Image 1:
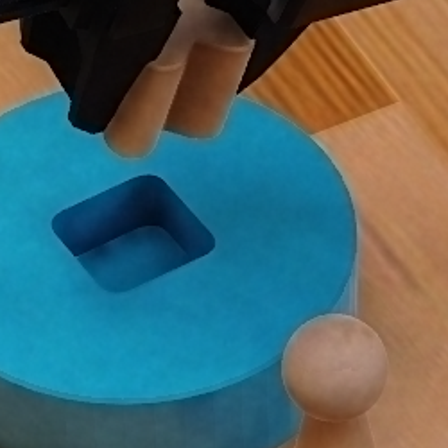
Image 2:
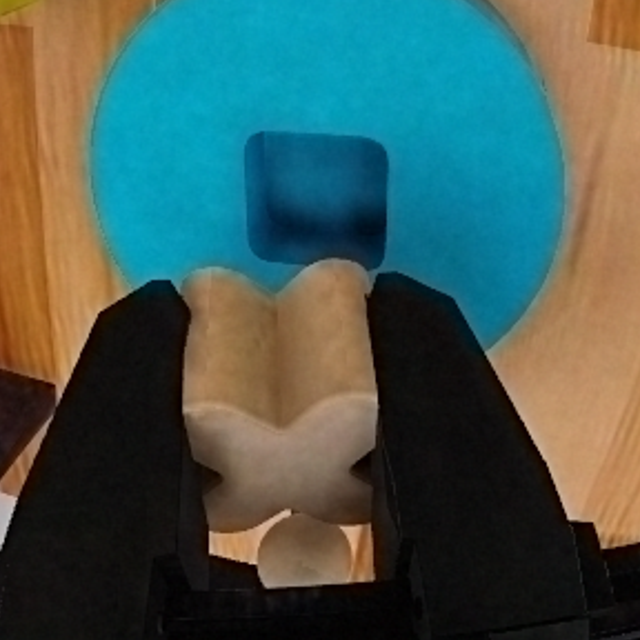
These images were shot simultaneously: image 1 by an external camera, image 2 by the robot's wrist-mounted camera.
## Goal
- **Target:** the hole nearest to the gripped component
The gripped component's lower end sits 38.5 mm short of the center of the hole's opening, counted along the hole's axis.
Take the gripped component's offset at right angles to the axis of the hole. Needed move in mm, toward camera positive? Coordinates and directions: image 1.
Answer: -2.1 mm
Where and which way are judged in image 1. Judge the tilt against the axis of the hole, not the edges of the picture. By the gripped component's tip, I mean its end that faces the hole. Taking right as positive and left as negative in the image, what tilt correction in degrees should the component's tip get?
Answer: 17°
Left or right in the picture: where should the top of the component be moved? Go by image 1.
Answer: Left
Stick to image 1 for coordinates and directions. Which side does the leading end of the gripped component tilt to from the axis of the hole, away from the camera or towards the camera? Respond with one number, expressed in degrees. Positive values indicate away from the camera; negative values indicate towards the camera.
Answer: 1
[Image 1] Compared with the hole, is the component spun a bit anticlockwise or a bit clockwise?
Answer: anticlockwise
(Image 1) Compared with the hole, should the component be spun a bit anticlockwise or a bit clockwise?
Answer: clockwise
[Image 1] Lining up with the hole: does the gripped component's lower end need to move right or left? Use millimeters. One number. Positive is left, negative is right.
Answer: 3.0
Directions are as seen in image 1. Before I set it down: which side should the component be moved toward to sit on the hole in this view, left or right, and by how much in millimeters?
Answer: Left, 3.0 millimeters
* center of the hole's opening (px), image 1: (132, 233)
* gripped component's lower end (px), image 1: (139, 102)
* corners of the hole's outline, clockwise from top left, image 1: (43, 219), (153, 168), (223, 246), (111, 300)
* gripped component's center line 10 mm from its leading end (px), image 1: (152, 66)
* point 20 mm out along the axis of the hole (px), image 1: (128, 163)
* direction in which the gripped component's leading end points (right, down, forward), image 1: [-0.25, 0.64, 0.73]
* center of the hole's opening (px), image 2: (315, 202)
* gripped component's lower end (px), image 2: (278, 335)
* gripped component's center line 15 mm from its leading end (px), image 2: (282, 413)
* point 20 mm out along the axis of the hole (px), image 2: (293, 253)
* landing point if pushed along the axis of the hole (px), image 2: (324, 219)
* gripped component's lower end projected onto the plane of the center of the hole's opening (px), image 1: (148, 239)
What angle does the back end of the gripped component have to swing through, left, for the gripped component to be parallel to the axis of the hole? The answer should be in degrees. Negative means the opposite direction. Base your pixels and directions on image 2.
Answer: 17
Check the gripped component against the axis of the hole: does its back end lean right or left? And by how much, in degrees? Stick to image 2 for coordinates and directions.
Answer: 17 degrees right
